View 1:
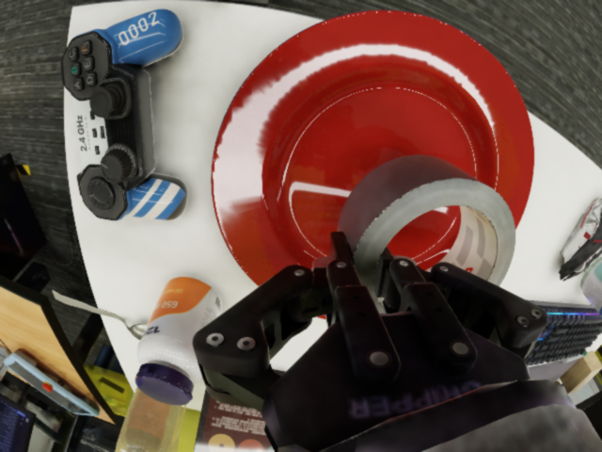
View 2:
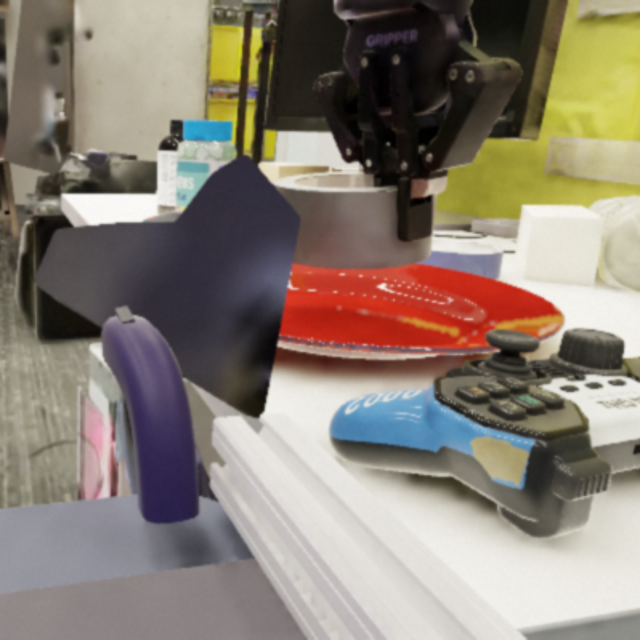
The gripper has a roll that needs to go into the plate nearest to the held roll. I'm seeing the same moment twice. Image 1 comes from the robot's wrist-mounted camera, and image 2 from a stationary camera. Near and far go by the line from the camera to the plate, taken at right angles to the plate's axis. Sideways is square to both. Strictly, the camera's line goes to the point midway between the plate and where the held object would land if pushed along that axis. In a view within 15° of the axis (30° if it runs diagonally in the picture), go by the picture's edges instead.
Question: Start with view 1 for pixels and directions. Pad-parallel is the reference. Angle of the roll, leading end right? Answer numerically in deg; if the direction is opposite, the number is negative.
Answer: 0
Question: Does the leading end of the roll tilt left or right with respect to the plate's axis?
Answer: left
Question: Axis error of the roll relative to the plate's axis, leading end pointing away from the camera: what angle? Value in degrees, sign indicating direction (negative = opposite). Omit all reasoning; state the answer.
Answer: +4
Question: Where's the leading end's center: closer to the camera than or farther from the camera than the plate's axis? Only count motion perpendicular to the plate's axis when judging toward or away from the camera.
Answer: farther
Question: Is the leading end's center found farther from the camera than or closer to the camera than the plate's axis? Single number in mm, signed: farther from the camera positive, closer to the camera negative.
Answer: +10.5
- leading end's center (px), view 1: [412, 230]
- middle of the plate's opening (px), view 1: [393, 204]
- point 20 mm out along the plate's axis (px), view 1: [402, 217]
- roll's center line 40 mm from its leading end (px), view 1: [436, 262]
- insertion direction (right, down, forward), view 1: [-0.02, -0.51, 0.86]
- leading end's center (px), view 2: [349, 250]
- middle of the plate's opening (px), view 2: [345, 288]
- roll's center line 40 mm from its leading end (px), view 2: [352, 190]
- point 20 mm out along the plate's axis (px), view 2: [348, 258]
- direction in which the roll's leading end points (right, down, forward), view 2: [0.05, 0.95, 0.31]
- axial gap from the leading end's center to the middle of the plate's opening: 23.7 mm
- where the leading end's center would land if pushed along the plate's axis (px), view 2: [346, 285]
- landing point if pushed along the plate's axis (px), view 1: [401, 213]
